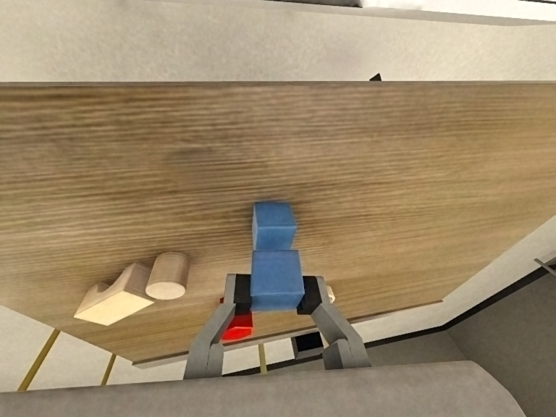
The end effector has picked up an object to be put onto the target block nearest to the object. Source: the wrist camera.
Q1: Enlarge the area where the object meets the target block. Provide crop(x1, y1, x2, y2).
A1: crop(210, 200, 340, 330)
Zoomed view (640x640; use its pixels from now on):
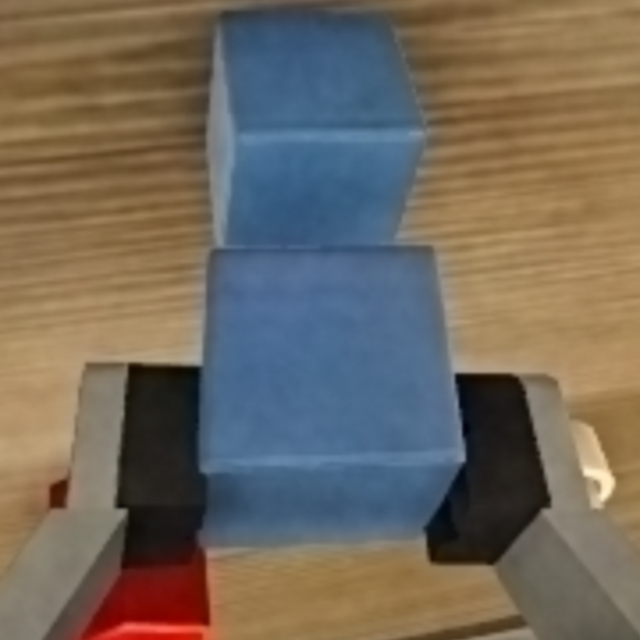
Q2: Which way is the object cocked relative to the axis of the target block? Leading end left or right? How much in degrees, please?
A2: 7 degrees right
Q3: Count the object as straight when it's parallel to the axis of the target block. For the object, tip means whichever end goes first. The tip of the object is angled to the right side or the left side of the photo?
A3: It is angled to the right side.
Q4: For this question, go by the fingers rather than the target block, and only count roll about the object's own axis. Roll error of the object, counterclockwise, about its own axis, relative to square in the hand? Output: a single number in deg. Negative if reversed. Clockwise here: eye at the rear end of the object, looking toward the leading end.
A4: 6
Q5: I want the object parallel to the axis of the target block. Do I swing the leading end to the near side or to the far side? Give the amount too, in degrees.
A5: 4 degrees to the far side
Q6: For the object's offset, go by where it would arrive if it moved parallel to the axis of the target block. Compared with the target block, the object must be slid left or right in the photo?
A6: Right
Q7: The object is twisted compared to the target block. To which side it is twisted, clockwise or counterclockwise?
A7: Counterclockwise
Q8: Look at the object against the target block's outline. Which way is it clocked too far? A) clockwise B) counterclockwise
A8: B
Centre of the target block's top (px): [320, 205]
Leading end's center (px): [315, 296]
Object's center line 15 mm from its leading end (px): [320, 403]
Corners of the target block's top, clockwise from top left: [234, 138], [432, 134], [392, 260], [218, 270]
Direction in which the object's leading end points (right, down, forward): [-0.06, -0.72, 0.69]
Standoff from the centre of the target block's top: 15 mm
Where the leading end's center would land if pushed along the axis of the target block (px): [298, 209]
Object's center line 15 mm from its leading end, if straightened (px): [334, 397]
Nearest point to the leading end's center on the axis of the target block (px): [339, 291]
